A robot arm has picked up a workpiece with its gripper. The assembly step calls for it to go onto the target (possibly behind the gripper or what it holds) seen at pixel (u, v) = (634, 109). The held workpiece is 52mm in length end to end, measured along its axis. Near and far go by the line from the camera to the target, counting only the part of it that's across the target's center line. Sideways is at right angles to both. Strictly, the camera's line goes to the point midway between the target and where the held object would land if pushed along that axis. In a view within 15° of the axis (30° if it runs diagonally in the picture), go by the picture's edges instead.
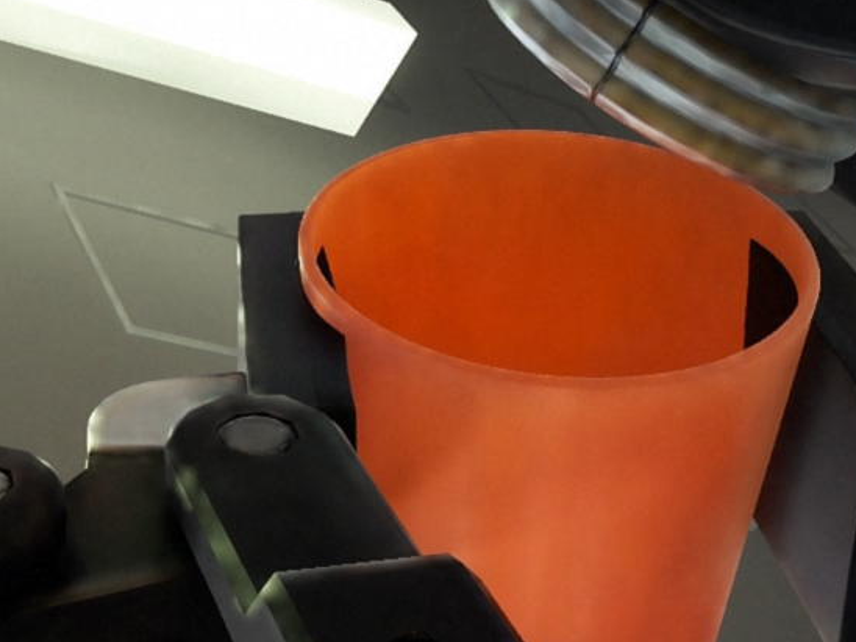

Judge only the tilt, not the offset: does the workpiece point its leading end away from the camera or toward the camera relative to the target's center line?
toward

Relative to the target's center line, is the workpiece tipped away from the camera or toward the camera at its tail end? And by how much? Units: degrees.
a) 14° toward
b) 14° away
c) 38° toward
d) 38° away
b

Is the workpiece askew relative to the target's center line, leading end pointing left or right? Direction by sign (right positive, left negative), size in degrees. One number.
-25

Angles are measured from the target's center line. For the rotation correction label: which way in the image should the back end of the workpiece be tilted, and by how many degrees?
Left, 25°

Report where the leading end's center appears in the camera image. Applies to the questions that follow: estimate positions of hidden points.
(554, 236)

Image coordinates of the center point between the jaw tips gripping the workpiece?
(507, 305)

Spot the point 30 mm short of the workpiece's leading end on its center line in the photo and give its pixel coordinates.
(528, 539)

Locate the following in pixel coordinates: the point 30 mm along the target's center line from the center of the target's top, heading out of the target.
(431, 405)

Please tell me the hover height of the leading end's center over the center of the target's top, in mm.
12.1 mm

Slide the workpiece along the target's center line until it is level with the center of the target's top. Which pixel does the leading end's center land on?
(640, 112)

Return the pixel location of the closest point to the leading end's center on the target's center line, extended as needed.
(548, 234)
